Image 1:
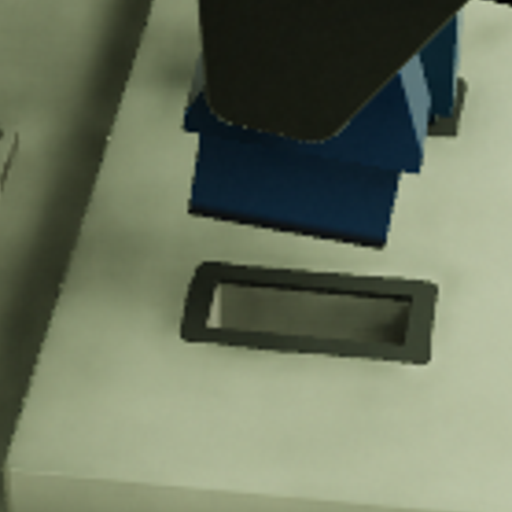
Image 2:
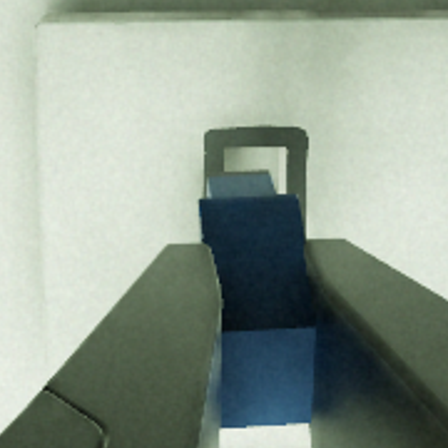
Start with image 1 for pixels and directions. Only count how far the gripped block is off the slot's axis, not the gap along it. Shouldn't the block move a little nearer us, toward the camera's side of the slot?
No
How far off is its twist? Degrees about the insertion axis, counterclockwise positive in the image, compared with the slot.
+2
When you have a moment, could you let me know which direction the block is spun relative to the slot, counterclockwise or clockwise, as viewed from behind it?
Counterclockwise
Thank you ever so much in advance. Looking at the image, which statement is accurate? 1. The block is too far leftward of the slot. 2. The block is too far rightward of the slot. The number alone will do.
1
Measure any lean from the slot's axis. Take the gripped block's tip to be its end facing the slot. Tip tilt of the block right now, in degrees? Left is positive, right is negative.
+8°
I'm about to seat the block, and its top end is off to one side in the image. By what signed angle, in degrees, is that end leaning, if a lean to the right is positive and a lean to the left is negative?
8°
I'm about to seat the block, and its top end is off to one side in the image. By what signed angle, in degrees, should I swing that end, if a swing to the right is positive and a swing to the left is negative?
-8°
